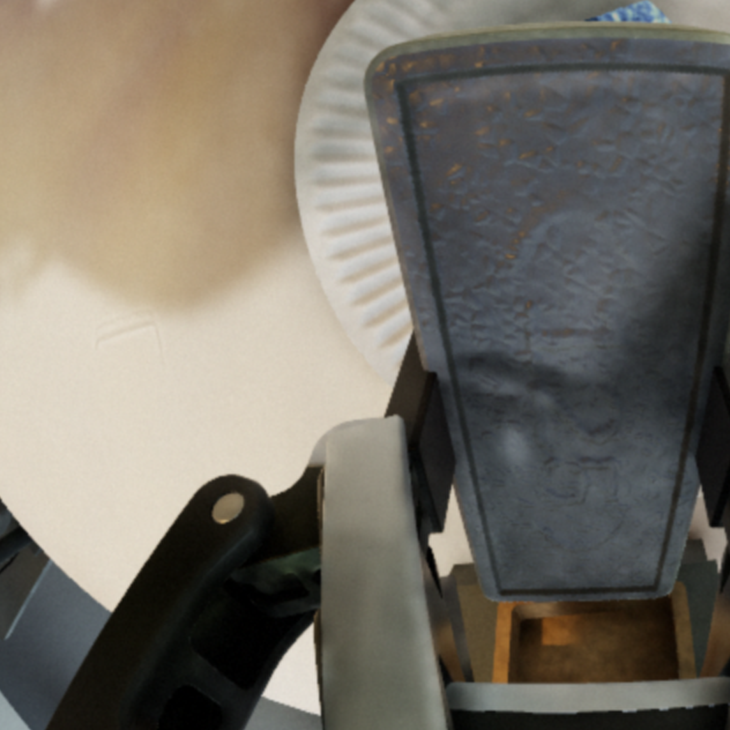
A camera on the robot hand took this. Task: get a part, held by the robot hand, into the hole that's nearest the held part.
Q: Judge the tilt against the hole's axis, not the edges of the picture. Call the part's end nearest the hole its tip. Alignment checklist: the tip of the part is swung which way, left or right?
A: left
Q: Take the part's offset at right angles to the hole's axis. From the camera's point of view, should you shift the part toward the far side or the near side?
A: The near side
